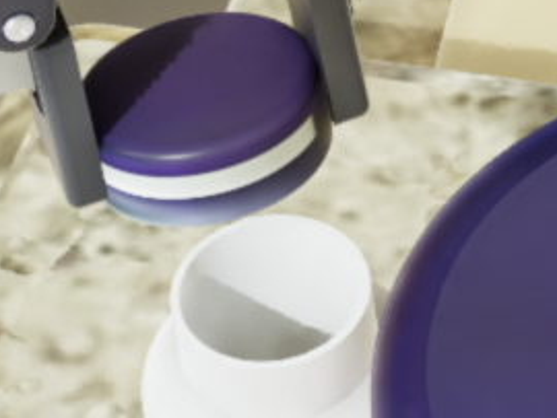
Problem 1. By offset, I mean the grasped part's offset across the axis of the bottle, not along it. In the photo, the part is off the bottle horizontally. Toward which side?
The left side
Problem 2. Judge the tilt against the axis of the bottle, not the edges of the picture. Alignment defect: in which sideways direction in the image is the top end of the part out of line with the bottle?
Left
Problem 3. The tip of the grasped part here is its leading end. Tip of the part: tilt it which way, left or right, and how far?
3° to the left
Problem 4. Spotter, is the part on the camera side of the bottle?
No
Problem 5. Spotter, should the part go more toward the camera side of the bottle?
Yes
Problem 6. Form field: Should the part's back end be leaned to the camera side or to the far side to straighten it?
The back end should be leaned 11° to the camera side.
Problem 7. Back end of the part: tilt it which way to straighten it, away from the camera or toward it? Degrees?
Toward the camera, 11°
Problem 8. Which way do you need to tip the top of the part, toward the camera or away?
toward
